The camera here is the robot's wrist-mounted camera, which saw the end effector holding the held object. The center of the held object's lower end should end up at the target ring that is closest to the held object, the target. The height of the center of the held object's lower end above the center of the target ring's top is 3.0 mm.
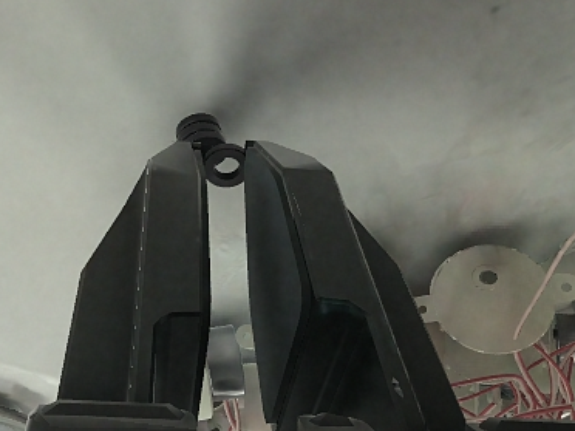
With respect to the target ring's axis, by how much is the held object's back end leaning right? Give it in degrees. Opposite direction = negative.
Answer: -5

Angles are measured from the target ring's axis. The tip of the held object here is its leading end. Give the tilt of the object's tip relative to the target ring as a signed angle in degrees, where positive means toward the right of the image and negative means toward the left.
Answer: +5°

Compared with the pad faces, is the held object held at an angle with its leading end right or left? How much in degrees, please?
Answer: Unclear from this view: probably between 4° left and 30° right. I'd look again from closer, or from another side.

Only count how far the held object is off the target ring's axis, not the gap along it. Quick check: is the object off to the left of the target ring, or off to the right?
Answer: It's off to the right.

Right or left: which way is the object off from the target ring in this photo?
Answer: It's off to the right.

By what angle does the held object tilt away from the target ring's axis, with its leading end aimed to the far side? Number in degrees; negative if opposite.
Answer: 15

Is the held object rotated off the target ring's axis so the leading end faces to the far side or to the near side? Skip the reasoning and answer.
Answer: Far side

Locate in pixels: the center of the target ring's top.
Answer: x=205, y=154

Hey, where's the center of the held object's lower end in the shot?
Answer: x=226, y=162

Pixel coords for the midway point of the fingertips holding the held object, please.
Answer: x=227, y=151

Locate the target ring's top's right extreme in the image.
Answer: x=228, y=149

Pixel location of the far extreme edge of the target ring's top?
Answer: x=209, y=169

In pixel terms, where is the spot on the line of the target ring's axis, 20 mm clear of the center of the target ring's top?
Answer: x=222, y=235

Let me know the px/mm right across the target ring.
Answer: 5.0

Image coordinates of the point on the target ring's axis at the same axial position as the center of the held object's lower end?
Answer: x=207, y=165
